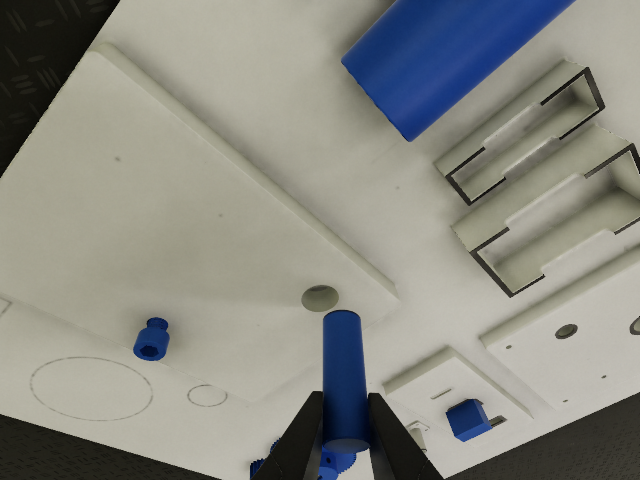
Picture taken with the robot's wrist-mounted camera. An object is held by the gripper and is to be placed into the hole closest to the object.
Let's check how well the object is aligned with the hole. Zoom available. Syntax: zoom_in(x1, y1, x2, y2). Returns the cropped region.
zoom_in(260, 240, 490, 470)
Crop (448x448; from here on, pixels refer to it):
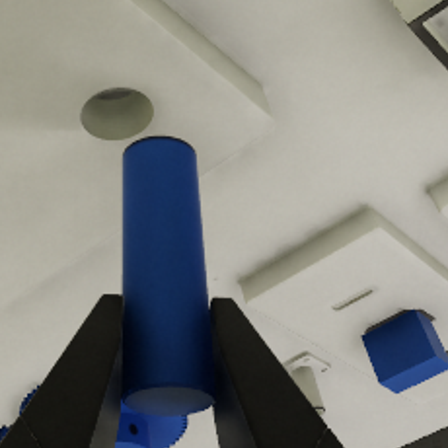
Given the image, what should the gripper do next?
Tilt the object's rear end 7° right and 7° to the near side, pivoting on its leading end. Shift the object 8 mm left and 2 mm to the near side. Then slide it straight in.
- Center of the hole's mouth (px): (117, 115)
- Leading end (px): (159, 155)
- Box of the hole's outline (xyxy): [80, 88, 153, 140]
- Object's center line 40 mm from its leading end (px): (166, 346)
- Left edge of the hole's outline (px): (80, 121)
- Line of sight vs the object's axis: 57°
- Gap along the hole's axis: 12 mm
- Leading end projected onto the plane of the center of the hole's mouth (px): (151, 115)
